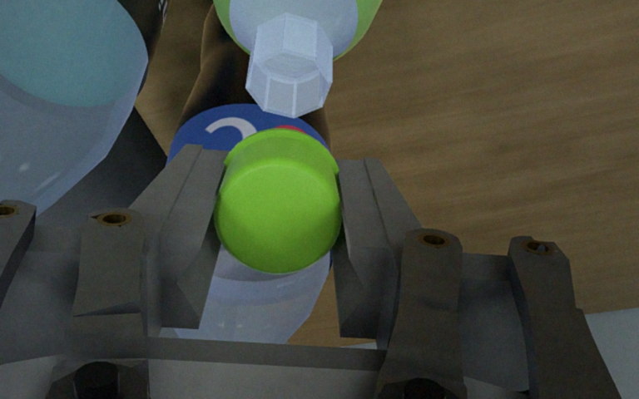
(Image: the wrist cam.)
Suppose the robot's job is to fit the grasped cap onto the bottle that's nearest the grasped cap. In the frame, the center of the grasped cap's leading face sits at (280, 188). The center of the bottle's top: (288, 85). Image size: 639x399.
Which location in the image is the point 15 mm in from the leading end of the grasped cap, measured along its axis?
(278, 208)

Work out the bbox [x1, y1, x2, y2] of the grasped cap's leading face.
[218, 128, 341, 245]

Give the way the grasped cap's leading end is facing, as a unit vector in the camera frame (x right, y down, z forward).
[-0.03, -0.34, 0.94]

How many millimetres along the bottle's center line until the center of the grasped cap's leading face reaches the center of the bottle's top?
42.4 mm

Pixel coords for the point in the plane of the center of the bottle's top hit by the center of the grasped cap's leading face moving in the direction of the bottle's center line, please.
(287, 89)

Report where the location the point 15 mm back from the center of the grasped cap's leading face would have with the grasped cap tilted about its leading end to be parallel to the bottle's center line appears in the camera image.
(276, 232)

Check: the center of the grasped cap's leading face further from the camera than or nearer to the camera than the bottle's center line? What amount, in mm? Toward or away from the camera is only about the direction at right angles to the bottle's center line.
1.7 mm further

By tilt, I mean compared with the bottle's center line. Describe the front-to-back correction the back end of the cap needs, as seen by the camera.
Leaning away from the camera

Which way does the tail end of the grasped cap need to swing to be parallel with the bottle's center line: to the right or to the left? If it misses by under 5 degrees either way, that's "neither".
neither
